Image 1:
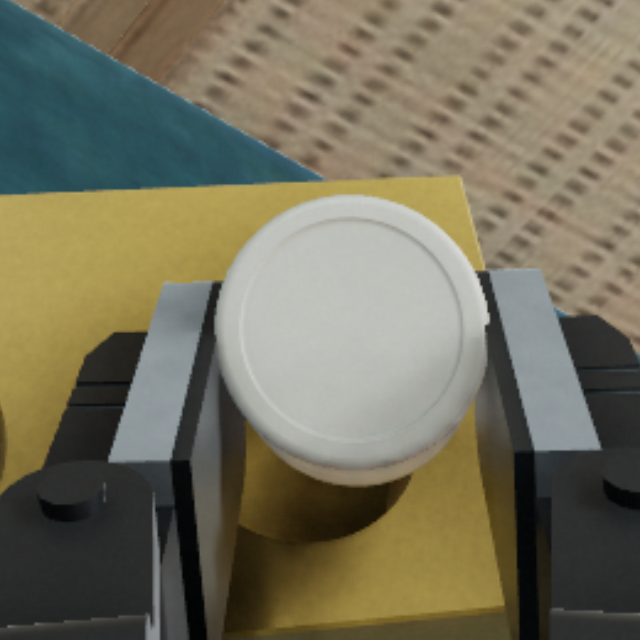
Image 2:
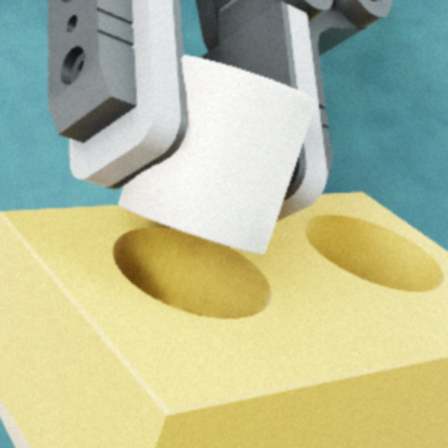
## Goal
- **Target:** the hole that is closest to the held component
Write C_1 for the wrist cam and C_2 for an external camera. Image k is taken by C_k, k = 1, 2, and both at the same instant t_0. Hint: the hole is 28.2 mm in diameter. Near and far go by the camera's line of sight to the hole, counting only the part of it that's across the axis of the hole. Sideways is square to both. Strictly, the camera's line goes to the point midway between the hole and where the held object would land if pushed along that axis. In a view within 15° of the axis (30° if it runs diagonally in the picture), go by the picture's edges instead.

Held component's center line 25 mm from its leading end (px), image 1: (350, 328)
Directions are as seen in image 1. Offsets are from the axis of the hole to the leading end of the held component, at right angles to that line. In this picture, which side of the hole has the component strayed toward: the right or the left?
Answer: It has strayed toward the right.
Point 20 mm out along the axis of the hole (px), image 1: (331, 336)
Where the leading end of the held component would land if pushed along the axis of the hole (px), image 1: (336, 400)
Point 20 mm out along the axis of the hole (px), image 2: (227, 167)
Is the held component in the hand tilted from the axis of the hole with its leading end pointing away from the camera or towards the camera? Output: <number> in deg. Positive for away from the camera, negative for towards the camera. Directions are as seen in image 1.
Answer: 22
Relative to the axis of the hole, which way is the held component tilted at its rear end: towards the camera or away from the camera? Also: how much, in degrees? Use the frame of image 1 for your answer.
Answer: Towards, 22 degrees
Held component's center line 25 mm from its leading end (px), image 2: (239, 83)
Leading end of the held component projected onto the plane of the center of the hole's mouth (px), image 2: (174, 277)
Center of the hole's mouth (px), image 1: (296, 416)
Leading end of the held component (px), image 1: (354, 364)
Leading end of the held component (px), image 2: (190, 228)
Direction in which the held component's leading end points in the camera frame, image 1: [0.11, 0.33, 0.94]
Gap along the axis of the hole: 9.5 mm
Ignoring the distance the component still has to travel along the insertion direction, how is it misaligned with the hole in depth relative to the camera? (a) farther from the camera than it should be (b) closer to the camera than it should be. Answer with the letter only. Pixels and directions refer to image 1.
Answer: a
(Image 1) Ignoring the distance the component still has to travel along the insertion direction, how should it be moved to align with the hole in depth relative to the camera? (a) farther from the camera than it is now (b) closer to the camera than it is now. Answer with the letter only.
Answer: b
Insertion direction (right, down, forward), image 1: [-0.13, 0.60, 0.79]
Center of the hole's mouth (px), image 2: (192, 269)
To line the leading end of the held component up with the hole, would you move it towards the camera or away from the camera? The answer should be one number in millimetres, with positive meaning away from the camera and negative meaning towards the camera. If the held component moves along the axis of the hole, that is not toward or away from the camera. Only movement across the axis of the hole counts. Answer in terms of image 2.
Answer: 4.5
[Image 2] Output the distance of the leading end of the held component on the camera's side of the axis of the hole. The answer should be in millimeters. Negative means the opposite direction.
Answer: 4.5
